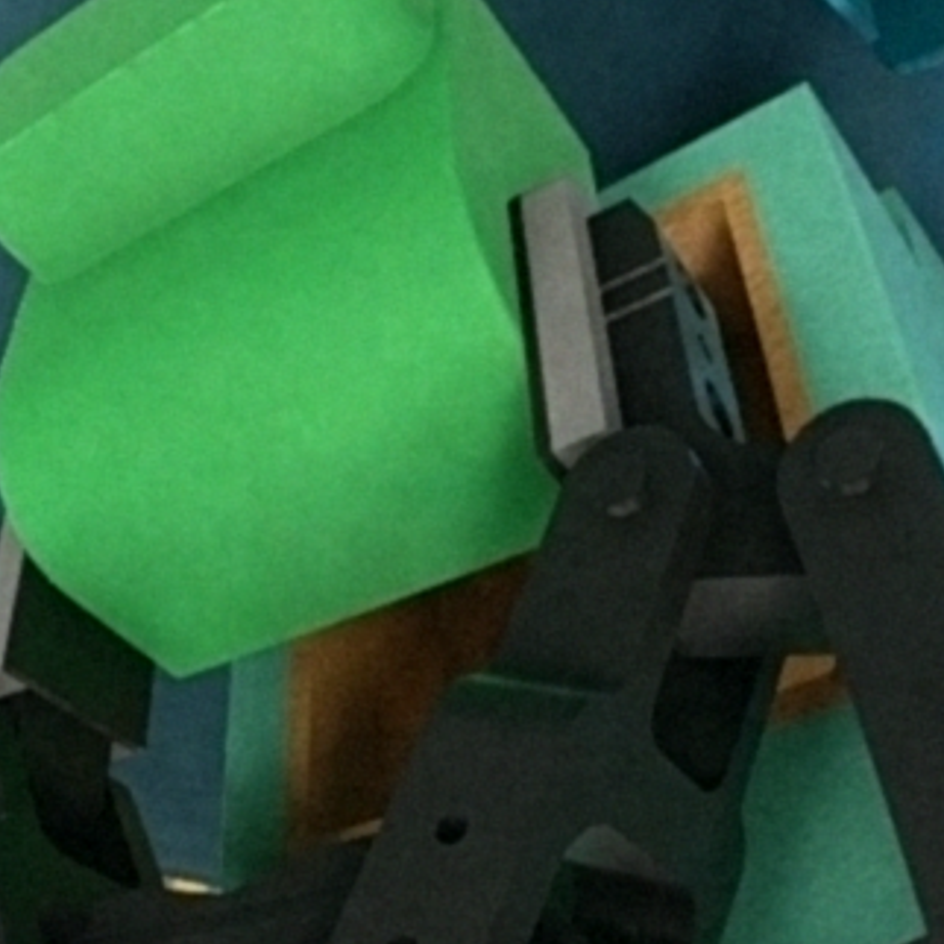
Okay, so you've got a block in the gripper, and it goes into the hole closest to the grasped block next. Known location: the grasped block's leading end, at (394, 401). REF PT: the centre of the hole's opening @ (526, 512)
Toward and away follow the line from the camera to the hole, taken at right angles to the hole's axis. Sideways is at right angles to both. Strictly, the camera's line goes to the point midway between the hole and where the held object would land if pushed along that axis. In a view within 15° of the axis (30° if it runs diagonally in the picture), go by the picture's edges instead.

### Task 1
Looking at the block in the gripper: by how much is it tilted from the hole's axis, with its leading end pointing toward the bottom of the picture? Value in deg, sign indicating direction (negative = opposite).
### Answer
6
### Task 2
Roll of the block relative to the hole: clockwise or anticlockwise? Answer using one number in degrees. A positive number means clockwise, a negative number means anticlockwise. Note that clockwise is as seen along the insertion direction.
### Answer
-1
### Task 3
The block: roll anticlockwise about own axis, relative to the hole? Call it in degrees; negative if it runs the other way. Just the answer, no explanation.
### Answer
1
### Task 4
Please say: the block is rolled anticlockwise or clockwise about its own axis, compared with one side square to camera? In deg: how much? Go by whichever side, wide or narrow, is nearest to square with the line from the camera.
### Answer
Clockwise, 29 degrees
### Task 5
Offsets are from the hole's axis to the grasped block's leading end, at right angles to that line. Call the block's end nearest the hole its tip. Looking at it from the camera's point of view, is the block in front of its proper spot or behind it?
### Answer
behind
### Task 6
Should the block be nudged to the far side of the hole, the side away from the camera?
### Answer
No
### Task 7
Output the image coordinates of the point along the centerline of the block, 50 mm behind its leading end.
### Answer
(139, 126)
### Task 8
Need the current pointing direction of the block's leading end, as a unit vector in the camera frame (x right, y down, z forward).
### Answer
[0.58, 0.60, 0.55]
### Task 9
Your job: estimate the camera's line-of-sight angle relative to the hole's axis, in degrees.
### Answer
44 degrees
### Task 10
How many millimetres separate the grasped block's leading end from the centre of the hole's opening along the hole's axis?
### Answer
12 mm
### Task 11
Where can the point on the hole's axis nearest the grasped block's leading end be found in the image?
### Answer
(470, 465)
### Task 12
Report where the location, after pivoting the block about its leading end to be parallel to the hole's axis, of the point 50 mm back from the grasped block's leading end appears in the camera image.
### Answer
(110, 167)
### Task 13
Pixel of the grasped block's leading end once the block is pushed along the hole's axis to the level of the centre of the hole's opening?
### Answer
(449, 447)
